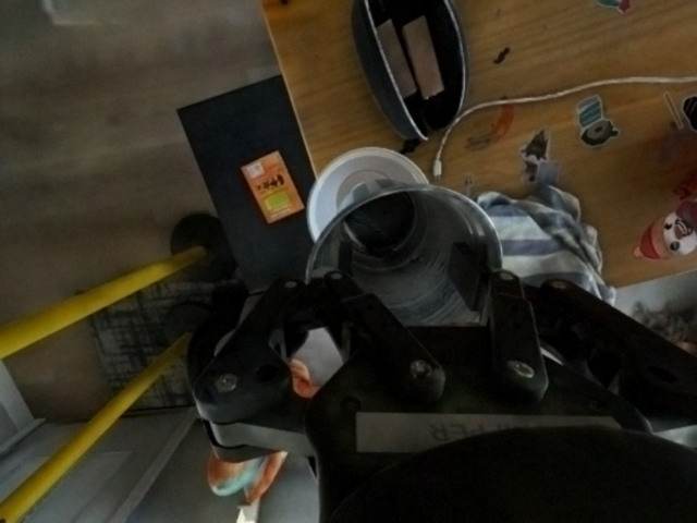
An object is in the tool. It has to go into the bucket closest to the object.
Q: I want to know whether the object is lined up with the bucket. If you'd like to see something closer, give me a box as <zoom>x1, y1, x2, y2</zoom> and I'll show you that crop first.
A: <zoom>330, 70, 560, 300</zoom>
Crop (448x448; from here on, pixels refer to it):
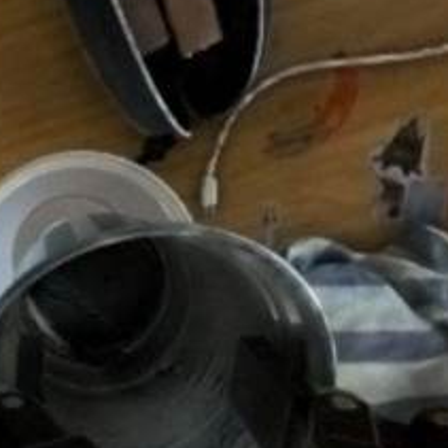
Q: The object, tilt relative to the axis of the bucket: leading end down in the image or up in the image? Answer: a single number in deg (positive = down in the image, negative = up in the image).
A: -8
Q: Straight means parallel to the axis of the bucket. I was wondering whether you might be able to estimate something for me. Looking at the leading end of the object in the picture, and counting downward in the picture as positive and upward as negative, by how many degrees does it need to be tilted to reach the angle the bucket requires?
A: +8°
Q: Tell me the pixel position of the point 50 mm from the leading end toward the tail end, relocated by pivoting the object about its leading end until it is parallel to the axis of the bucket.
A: (99, 302)
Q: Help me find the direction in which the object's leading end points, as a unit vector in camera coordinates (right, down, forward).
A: [-0.01, -0.42, 0.91]
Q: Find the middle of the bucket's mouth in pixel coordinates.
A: (78, 284)
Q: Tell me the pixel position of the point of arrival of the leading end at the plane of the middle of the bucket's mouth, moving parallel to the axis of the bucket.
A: (91, 283)
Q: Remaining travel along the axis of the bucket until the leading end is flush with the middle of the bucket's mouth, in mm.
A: Hard to tell when looking along the axis: about 0 to 19 mm. A look from the side would settle it.
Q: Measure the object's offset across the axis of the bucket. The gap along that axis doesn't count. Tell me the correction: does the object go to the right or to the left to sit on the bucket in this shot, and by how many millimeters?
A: To the left, 6 millimeters
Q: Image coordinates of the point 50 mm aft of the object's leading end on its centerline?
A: (104, 321)
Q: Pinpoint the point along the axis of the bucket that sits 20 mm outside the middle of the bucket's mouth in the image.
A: (79, 291)
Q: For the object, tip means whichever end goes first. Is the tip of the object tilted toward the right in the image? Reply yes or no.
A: no
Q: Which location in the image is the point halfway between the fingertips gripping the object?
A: (135, 358)
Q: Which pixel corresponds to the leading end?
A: (91, 284)
